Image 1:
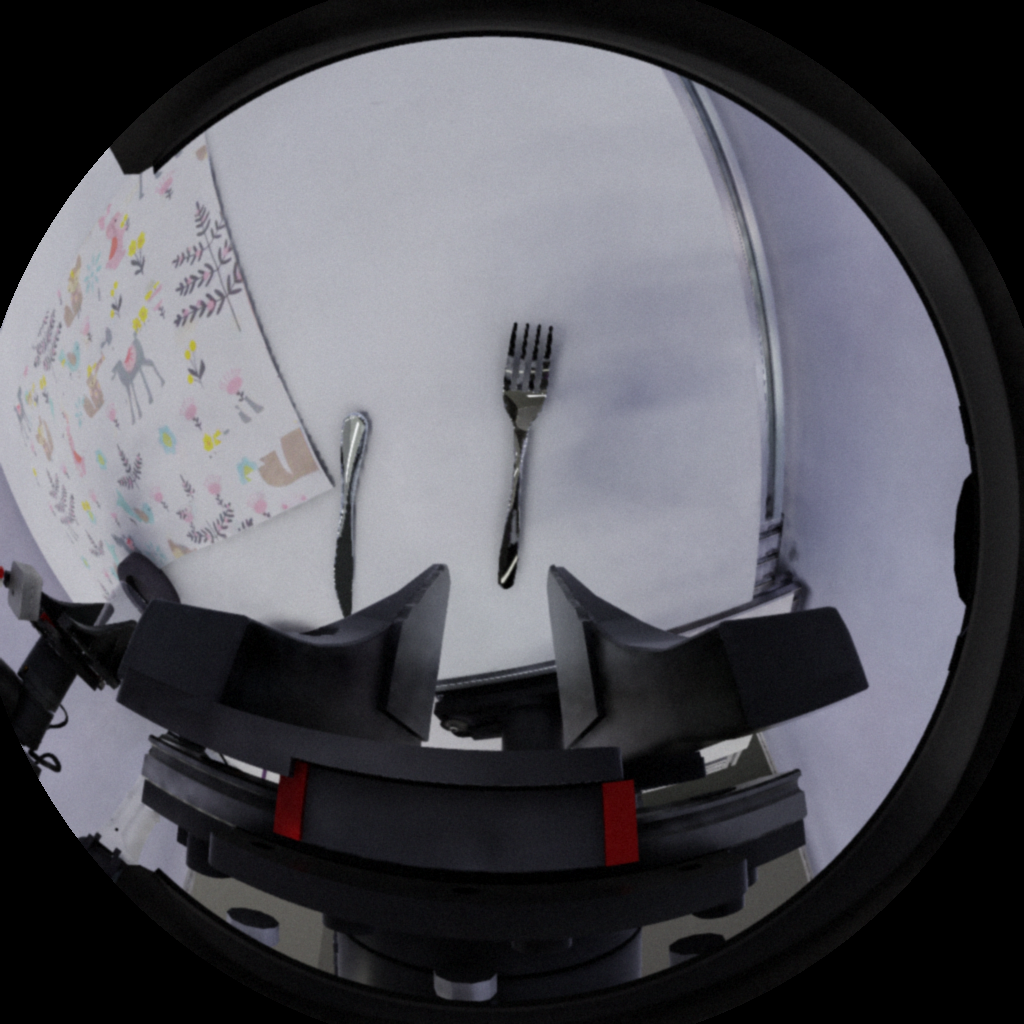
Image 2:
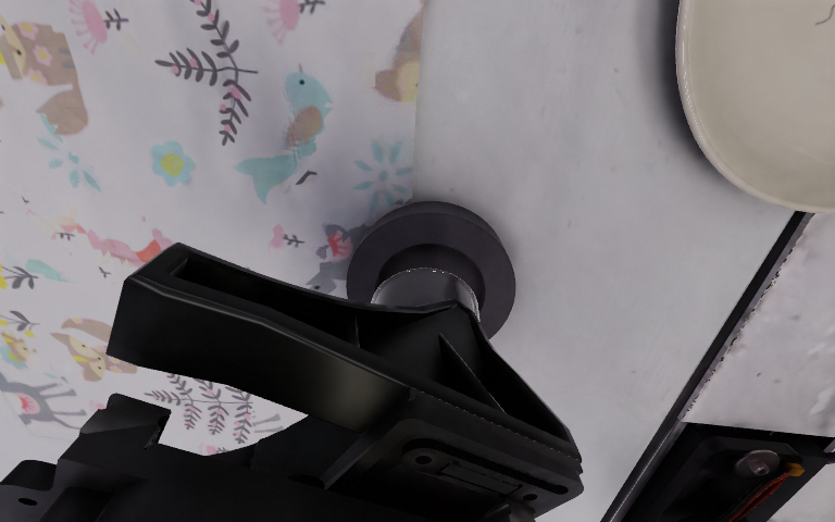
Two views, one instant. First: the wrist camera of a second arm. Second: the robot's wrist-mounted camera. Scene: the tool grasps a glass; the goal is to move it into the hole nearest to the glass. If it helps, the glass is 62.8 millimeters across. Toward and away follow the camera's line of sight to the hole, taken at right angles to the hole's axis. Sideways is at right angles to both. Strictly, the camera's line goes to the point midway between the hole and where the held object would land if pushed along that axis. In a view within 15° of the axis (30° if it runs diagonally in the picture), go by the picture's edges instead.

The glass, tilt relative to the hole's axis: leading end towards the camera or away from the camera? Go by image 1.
Towards
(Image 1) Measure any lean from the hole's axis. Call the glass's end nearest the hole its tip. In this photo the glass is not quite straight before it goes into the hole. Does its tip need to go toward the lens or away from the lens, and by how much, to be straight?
Away from the lens, 7°
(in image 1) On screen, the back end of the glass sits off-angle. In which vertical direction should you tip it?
Up
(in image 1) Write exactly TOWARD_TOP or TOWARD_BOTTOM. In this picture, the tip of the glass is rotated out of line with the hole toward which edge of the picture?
TOWARD_TOP
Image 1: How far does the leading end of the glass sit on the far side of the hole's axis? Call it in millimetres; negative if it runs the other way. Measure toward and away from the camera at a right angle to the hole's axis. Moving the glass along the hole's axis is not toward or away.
7.2
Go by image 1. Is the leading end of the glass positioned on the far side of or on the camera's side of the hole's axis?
Far side
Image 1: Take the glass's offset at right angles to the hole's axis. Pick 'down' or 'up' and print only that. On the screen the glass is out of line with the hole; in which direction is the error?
up
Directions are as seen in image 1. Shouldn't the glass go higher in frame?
No
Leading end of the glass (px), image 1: (136, 600)
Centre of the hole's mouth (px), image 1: (142, 597)
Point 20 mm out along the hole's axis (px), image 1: (133, 607)
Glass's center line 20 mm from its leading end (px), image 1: (127, 611)
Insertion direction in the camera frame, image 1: [0.00, -0.49, 0.87]
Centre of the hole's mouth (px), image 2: (429, 294)
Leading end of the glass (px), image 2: (424, 311)
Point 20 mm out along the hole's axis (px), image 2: (428, 314)
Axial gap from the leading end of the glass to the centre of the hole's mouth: 7.1 mm
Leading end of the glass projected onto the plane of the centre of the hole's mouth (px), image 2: (424, 304)
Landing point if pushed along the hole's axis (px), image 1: (139, 596)
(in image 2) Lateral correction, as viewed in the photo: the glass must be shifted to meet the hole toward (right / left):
Right
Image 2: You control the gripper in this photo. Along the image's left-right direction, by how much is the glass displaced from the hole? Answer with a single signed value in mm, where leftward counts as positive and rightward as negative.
+2.8 mm
